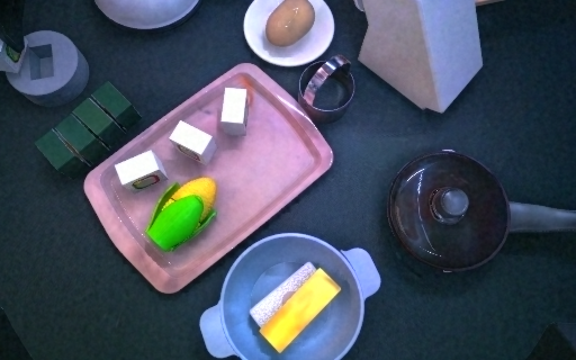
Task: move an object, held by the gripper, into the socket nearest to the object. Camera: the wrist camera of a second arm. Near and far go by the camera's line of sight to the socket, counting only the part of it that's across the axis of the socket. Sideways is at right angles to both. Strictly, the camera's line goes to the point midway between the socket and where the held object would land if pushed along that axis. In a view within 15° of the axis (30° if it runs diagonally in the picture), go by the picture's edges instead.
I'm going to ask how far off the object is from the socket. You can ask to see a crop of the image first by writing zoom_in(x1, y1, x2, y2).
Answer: zoom_in(0, 0, 120, 120)
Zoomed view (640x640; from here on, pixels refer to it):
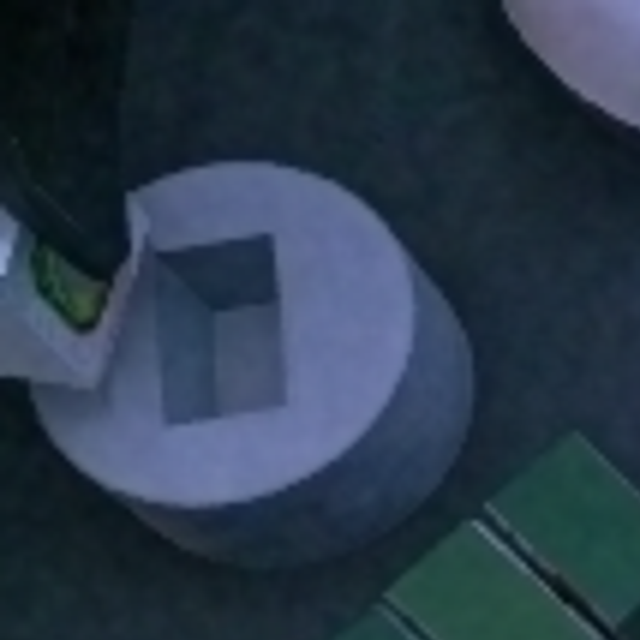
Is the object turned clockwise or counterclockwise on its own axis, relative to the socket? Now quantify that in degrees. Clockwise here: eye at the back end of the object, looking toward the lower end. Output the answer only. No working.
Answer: Clockwise, 19 deg
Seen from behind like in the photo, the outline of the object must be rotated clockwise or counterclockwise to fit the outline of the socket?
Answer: counterclockwise
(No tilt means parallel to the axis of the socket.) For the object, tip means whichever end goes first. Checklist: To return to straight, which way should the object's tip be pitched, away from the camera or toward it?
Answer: The tip should be pitched 5° toward the camera.
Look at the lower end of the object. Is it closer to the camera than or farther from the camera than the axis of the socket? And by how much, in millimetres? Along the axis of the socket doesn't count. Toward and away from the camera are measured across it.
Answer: Farther, 20 mm
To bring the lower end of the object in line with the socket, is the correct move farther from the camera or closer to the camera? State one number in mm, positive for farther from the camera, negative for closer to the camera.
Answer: -20
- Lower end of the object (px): (67, 295)
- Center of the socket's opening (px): (219, 329)
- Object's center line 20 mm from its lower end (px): (13, 241)
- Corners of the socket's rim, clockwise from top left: (151, 253), (274, 232), (288, 406), (162, 428)
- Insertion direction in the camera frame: [-0.02, 0.26, 0.97]
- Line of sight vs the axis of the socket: 39 deg
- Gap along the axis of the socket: 7 mm
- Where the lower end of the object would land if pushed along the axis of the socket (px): (89, 315)
